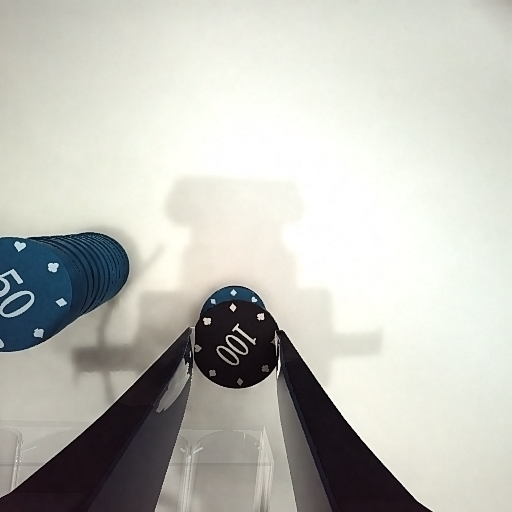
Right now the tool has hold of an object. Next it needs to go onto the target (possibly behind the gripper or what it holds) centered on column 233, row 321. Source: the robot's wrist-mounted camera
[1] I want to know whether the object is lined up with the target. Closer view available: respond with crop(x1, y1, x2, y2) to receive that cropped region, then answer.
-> crop(150, 270, 310, 430)
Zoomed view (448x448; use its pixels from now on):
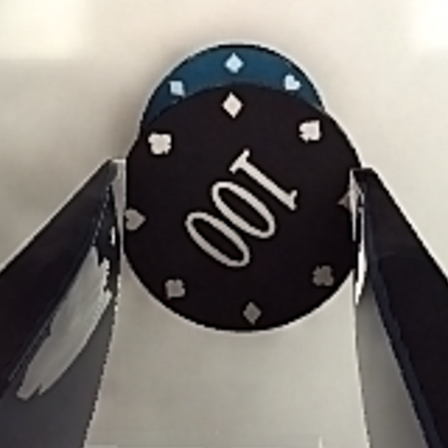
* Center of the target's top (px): (234, 142)
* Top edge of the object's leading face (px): (243, 80)
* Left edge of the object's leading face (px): (120, 201)
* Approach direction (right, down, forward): [-0.13, 0.01, 0.99]
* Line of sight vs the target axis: 15°

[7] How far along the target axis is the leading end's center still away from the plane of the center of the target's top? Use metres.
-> Can't tell exactly from nearly end-on: roughly 0.0220 to 0.0380 m. A side view would help.
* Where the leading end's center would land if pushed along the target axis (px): (235, 147)

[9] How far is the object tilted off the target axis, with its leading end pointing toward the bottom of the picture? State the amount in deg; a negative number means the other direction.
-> -4
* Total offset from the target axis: 0.0010 m
